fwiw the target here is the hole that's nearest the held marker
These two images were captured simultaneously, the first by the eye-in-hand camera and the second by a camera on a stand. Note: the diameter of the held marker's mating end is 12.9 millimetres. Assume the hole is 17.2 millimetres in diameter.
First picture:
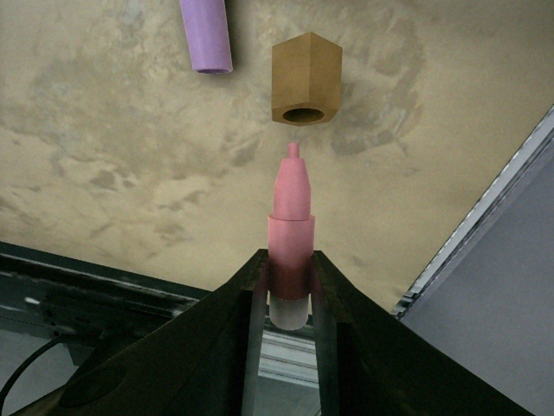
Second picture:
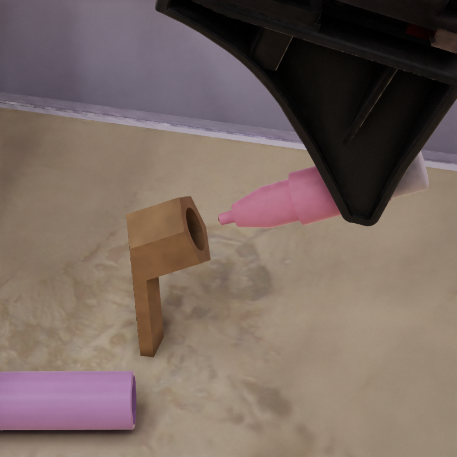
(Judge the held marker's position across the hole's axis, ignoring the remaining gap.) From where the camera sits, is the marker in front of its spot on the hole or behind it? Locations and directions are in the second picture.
in front
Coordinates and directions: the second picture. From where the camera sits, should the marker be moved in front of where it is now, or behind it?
behind
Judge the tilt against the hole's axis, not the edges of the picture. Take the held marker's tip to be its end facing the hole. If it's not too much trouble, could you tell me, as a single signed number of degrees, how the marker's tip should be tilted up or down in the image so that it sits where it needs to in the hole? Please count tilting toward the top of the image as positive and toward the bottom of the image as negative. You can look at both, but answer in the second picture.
-3°
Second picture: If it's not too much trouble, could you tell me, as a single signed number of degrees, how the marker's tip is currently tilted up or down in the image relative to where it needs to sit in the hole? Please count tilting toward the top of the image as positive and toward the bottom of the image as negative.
+3°
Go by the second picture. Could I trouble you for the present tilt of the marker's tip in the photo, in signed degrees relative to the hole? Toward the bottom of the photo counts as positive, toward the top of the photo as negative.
-3°
